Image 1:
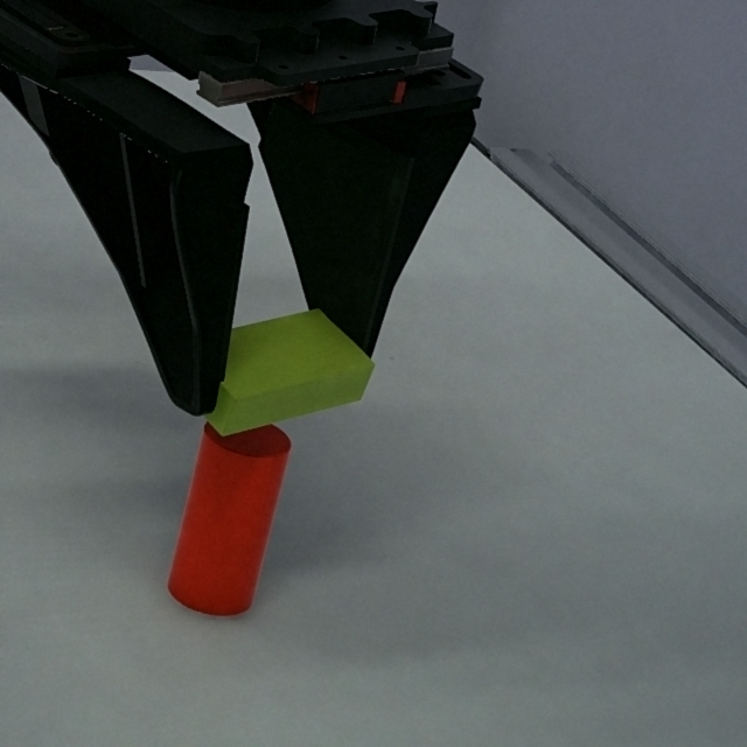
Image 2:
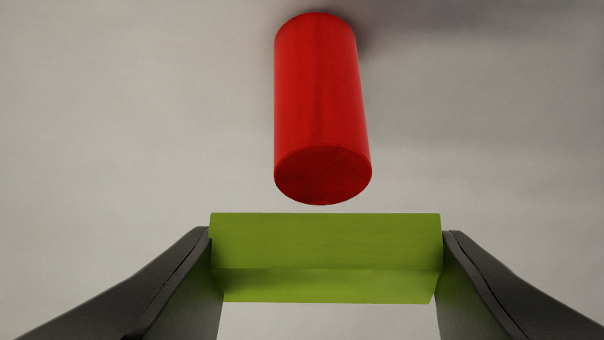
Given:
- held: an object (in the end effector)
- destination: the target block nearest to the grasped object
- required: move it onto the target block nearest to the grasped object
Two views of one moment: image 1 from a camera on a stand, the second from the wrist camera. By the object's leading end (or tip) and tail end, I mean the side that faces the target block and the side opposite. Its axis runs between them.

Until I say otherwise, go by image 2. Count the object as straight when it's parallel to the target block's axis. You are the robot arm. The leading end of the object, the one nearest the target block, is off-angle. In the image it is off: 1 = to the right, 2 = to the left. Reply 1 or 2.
1

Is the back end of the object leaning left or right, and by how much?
Left, 4°

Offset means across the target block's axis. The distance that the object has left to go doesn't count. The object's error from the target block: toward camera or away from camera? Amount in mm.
Away from camera, 2.4 mm.

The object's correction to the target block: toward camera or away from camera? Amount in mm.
Toward camera, 2.4 mm.

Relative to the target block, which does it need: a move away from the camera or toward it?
toward

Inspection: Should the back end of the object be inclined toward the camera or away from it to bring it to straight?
The back end should be inclined 12° toward the camera.

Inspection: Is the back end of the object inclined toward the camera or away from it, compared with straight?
The back end is inclined 12° away from the camera.
